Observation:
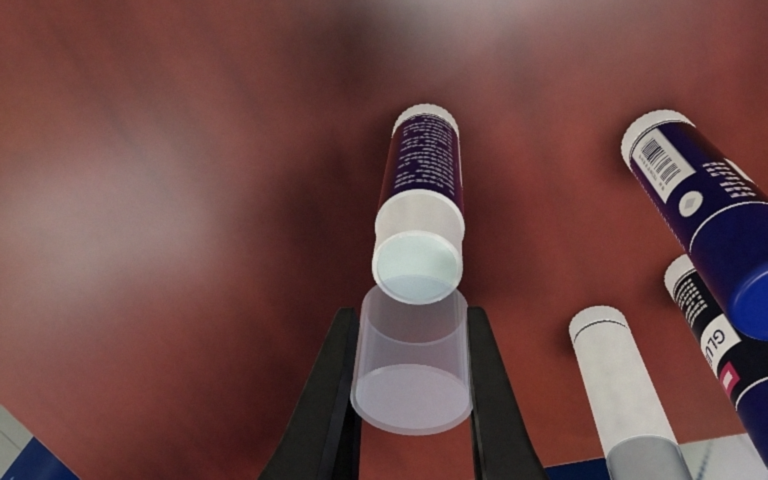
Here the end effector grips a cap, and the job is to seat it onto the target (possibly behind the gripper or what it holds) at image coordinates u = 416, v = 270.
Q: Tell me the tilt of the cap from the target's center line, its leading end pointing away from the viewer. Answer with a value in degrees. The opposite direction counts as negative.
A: -9
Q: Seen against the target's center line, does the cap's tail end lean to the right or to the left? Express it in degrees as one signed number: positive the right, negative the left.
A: +1
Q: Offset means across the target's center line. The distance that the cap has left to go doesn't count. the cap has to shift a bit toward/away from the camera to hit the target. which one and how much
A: toward, 4.6 mm
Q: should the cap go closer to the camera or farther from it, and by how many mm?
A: closer to the camera, 4.6 mm
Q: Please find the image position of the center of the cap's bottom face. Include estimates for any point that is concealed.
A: (414, 311)
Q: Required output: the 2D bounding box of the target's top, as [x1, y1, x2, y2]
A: [372, 231, 462, 305]
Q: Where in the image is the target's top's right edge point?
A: (462, 273)
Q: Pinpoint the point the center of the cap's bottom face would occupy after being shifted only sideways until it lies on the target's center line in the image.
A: (415, 296)
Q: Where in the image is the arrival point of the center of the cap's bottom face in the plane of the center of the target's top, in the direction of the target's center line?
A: (416, 285)
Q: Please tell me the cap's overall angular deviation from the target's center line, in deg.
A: 9°
